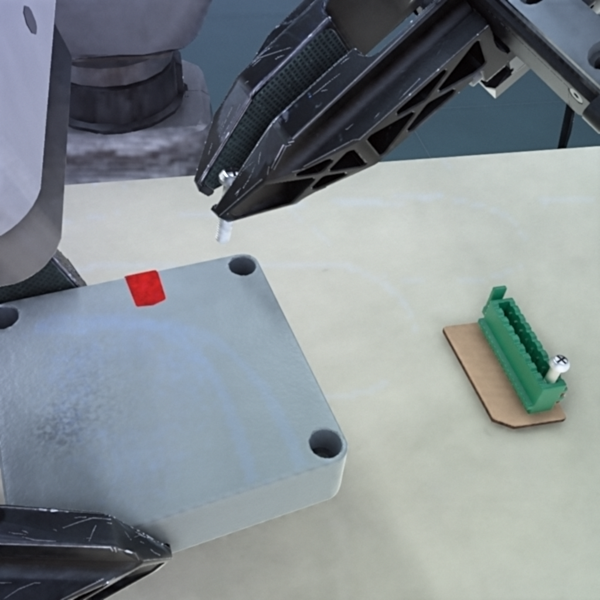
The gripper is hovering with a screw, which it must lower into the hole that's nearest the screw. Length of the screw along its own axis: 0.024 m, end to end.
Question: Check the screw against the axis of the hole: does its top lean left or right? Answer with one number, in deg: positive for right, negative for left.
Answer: 7

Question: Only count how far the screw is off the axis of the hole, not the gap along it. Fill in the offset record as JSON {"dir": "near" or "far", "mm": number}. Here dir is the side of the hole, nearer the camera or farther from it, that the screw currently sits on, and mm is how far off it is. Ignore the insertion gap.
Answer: {"dir": "near", "mm": 2}

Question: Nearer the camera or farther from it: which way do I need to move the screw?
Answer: Farther from it.

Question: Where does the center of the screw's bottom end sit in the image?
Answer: (222, 239)

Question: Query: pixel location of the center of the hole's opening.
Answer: (242, 265)

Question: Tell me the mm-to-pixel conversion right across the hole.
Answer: 3.4

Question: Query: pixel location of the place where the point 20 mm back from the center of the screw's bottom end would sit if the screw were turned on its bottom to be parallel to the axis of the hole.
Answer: (221, 183)

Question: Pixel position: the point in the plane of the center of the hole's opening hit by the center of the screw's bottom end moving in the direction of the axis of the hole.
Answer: (222, 270)
